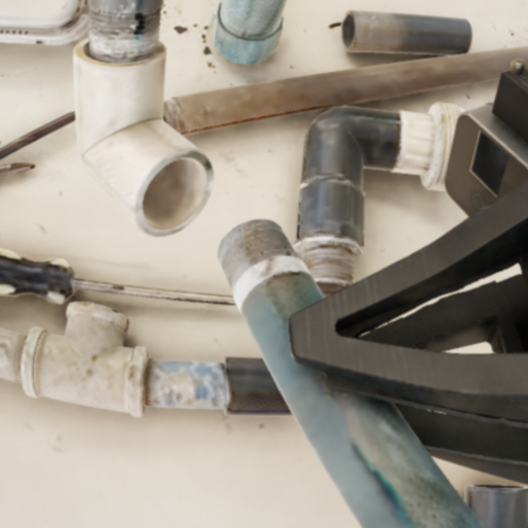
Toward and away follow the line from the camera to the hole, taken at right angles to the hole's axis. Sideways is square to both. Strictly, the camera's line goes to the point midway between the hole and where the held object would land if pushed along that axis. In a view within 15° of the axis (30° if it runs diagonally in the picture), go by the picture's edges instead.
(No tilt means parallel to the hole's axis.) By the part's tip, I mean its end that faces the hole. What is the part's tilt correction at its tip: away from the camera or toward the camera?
The tip needs 9° toward the camera.
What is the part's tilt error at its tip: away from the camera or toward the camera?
The tip is off by 9° away from the camera.
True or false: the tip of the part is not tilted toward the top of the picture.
False
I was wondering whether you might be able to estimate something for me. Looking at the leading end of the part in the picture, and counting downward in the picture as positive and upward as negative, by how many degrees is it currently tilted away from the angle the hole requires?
-19°
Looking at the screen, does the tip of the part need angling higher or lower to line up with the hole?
Lower
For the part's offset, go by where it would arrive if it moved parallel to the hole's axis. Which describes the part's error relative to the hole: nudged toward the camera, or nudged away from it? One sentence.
It's nudged away from the camera.
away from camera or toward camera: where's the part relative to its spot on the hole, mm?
away from camera, 17.4 mm
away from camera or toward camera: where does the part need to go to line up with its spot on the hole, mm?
toward camera, 17.4 mm
